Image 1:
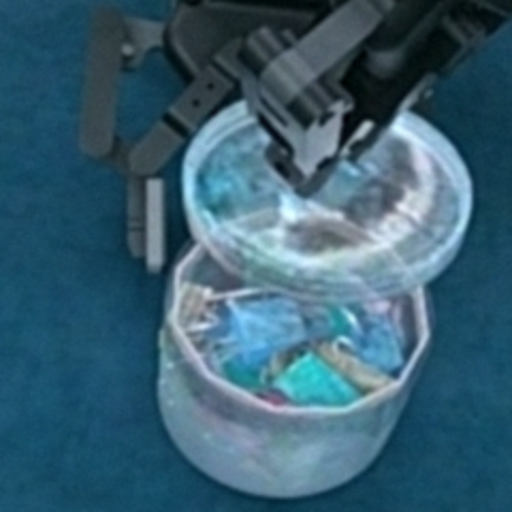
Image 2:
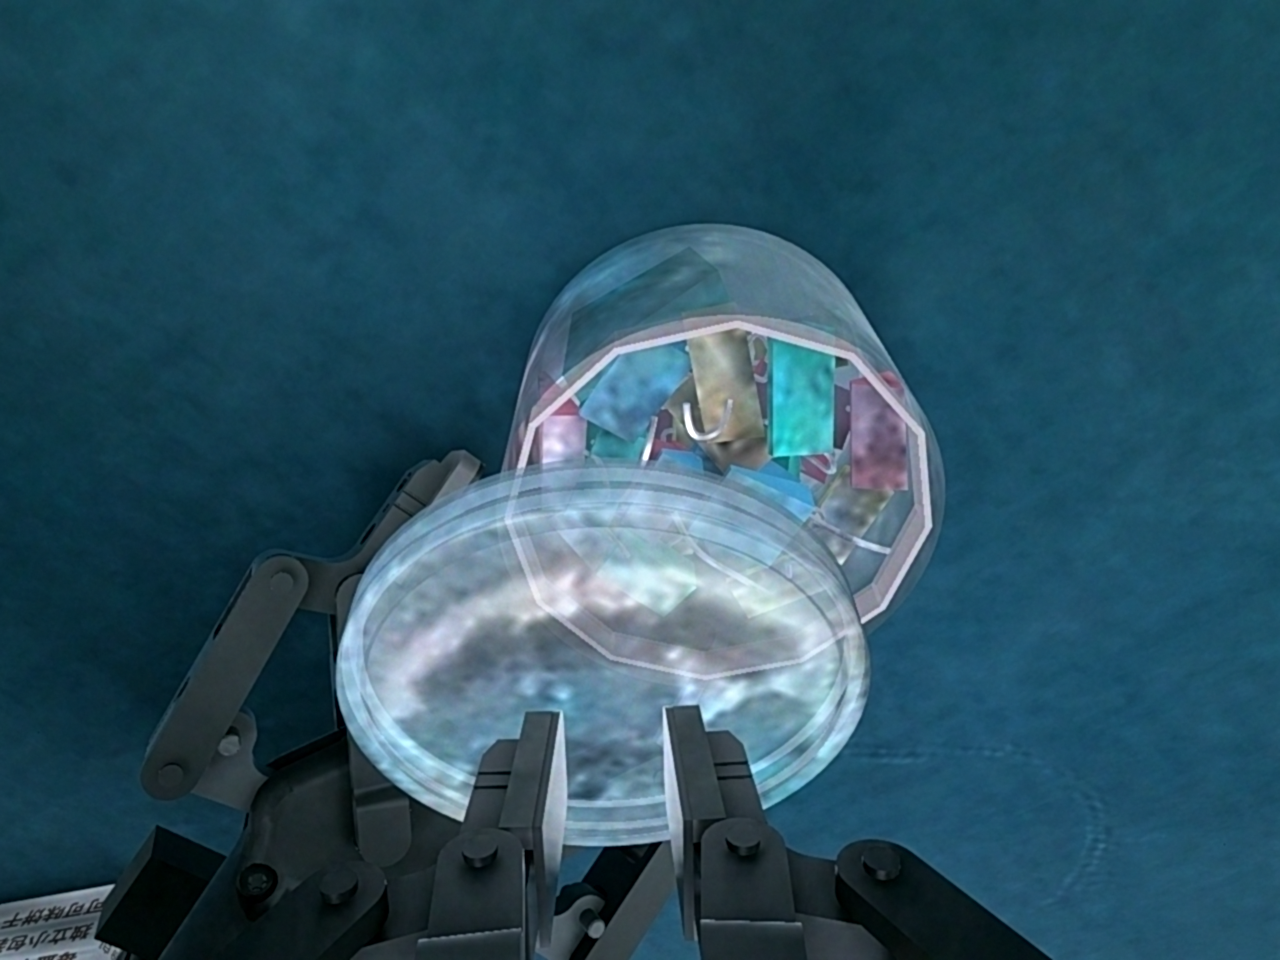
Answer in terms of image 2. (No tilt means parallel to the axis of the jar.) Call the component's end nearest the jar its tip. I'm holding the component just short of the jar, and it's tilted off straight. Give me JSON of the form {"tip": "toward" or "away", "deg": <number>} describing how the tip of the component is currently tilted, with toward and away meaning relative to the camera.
{"tip": "toward", "deg": 7}
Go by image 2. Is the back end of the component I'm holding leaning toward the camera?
No.
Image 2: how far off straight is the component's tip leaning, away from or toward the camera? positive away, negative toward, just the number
-7°
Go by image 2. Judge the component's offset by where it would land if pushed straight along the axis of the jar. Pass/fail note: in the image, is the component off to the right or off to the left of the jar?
Off to the left
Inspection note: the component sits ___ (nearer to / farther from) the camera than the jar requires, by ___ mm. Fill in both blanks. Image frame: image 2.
Farther from, 13.7 mm
